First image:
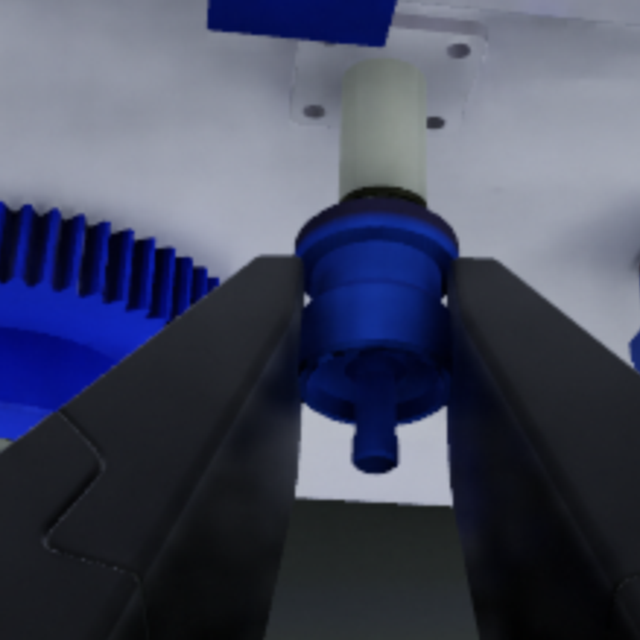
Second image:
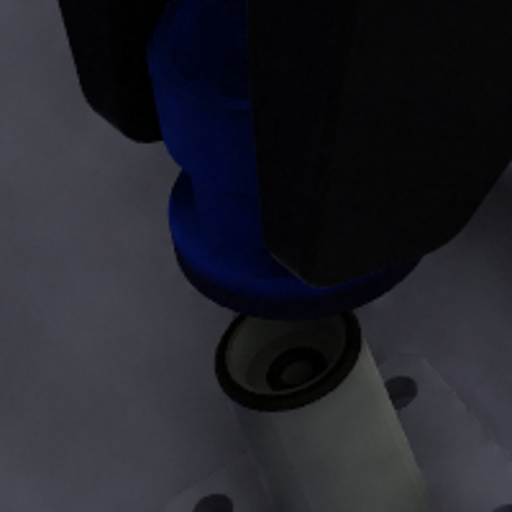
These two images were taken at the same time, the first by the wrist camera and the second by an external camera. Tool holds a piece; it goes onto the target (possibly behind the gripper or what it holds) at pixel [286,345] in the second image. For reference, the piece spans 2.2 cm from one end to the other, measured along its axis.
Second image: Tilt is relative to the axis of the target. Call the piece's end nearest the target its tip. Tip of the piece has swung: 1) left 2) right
1
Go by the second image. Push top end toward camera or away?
toward
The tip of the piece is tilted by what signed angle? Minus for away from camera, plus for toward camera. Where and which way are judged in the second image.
+3.9°
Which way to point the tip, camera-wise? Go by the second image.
Away from the camera.
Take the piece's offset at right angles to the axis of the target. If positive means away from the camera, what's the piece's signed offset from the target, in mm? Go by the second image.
+1.9 mm
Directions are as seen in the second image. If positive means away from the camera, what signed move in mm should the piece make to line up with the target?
-1.9 mm
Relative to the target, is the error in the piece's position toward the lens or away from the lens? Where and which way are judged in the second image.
Away from the lens
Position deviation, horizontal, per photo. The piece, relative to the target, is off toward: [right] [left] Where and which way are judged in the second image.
Right
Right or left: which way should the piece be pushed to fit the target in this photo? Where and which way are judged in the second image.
It should be pushed to the left.
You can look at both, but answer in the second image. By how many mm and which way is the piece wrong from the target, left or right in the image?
3.3 mm right
